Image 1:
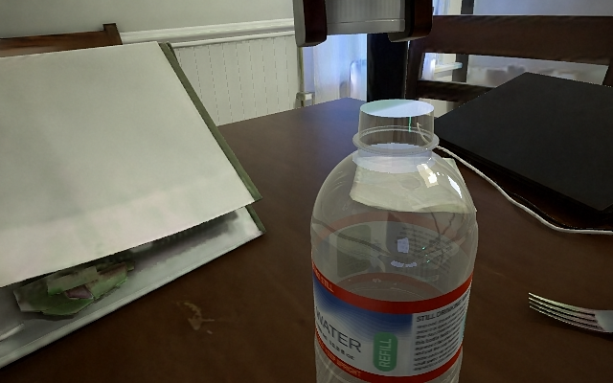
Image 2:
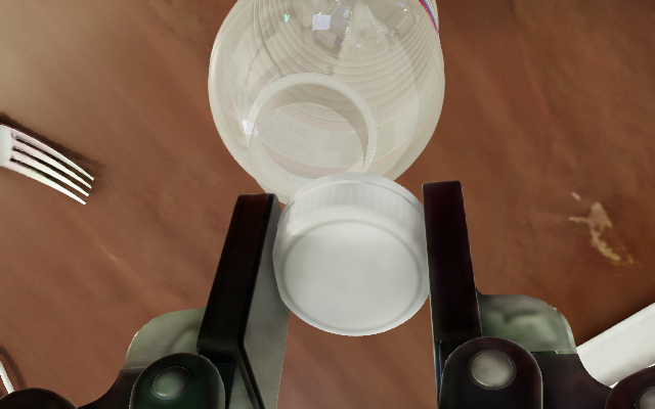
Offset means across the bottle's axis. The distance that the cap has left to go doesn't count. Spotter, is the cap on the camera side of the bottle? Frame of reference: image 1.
No

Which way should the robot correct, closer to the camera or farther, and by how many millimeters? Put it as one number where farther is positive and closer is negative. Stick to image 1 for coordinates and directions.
-3 mm

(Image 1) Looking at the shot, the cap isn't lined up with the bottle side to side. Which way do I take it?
Right

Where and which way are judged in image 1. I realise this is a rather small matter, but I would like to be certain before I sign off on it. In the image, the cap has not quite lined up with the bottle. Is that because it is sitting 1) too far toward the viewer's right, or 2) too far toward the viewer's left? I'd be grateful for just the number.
2

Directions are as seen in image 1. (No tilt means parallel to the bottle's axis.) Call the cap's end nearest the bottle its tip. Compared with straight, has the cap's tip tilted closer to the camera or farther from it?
Closer to the camera.

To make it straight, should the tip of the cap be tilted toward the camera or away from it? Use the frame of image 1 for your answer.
The tip should be tilted 4° away from the camera.
